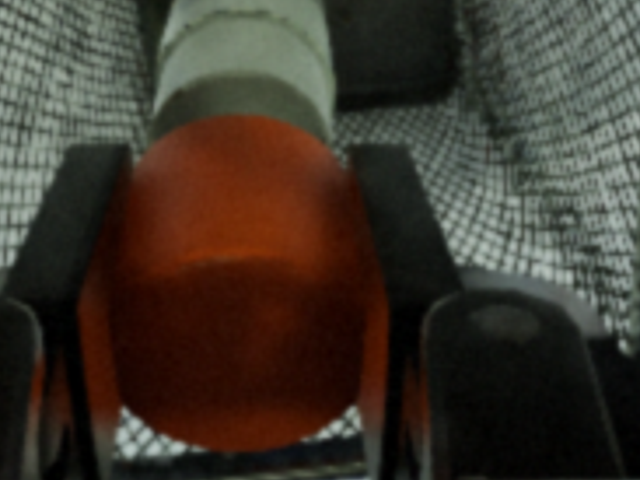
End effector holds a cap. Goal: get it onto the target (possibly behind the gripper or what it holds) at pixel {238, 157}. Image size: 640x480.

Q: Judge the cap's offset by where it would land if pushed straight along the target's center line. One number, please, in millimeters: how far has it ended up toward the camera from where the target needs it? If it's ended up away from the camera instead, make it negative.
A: -1.6 mm
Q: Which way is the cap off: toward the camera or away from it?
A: Away from the camera, 1.6 mm.
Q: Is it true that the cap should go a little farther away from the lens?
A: No
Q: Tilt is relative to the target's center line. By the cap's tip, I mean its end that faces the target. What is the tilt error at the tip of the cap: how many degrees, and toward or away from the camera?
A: 5° toward the camera
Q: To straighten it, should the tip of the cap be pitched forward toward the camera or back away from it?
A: The tip should be pitched back away from the camera.
